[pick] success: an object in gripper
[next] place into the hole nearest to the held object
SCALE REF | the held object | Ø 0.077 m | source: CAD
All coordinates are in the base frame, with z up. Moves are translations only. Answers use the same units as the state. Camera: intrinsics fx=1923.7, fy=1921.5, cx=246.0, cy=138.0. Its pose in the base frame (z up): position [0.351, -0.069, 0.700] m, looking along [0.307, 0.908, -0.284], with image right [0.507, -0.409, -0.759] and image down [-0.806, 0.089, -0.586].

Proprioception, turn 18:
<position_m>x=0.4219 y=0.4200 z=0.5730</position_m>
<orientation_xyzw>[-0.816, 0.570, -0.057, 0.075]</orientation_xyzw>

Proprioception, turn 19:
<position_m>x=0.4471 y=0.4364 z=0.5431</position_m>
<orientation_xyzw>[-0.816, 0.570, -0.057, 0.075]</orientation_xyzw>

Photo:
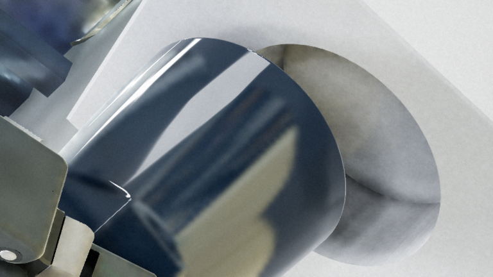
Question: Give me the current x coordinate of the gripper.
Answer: 0.4471
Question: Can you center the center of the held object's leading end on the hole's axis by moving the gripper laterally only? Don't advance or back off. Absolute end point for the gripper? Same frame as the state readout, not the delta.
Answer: x=0.4469 y=0.4204 z=0.5252
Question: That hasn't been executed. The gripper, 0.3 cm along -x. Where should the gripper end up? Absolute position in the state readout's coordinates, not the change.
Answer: x=0.4441 y=0.4364 z=0.5431
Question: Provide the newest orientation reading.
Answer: [-0.816, 0.570, -0.057, 0.075]
